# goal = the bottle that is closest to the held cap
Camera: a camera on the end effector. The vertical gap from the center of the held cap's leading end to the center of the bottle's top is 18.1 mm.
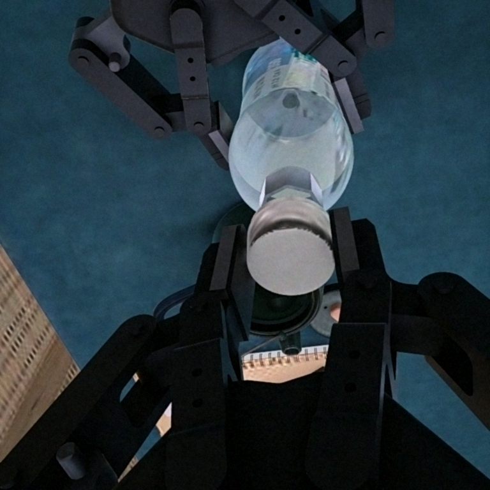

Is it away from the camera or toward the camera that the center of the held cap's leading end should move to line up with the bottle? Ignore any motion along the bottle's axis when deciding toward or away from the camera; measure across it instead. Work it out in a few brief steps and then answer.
Leading end at (290, 230), bottle at (290, 213)
Gap along the axis ≈ 18.1 mm
Pushed straight on, it lands at (290, 204)
Its miss has a component of 8.4 px toward the camera
Scale that way ≈ 2.18 px/mm
Offset = 8.4 / 2.18 = 3.9 mm
Final answer: away

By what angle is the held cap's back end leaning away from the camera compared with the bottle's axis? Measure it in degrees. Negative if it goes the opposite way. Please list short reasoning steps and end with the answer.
If it were straight, the held cap would be seen about 34° from end-on
It's seen about 35° from end-on
Its back end leans 35 - 34 = 1° away from the camera, so its leading end points toward the camera
Final answer: +1
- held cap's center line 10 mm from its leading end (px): (291, 247)
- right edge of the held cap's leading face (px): (332, 230)
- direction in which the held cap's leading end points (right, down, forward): [0.06, -0.59, 0.80]
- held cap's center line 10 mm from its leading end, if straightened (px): (290, 247)
